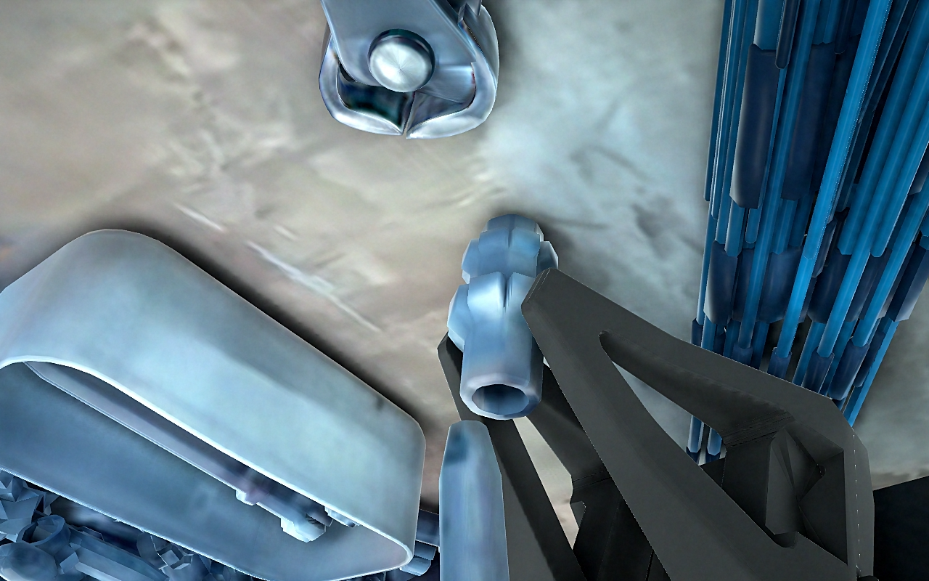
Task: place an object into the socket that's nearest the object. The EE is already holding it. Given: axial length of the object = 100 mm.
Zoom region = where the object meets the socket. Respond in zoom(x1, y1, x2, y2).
zoom(360, 271, 670, 581)
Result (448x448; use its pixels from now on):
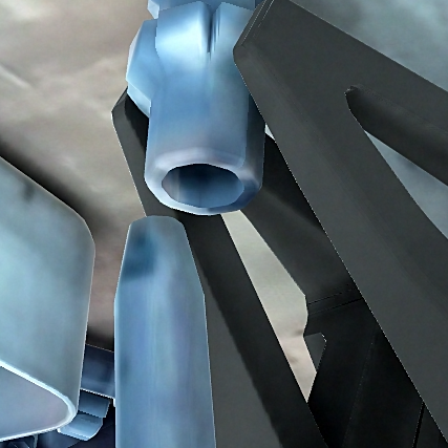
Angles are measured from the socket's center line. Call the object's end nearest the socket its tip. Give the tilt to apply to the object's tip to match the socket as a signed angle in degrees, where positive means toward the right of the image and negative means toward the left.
+7°
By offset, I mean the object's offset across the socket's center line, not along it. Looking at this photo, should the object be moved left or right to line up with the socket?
It should be moved right.
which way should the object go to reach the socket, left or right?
right
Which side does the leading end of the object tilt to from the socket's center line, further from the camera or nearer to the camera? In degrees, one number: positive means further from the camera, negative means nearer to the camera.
0
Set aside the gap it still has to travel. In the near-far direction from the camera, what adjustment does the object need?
Move it farther from the camera.
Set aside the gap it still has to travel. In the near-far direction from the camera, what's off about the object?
It's too near the camera.
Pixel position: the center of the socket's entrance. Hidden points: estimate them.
(202, 186)
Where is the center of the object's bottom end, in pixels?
(155, 229)
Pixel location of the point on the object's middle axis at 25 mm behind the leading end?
(165, 438)
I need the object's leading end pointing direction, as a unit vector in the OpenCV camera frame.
[-0.04, -0.77, 0.64]
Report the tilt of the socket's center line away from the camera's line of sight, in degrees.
58°
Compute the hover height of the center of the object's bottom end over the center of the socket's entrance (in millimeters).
9.4 mm
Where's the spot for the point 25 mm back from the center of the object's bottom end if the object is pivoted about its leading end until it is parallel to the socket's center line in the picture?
(136, 437)
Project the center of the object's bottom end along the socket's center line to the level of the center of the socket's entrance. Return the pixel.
(161, 163)
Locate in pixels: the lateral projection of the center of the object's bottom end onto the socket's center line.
(198, 251)
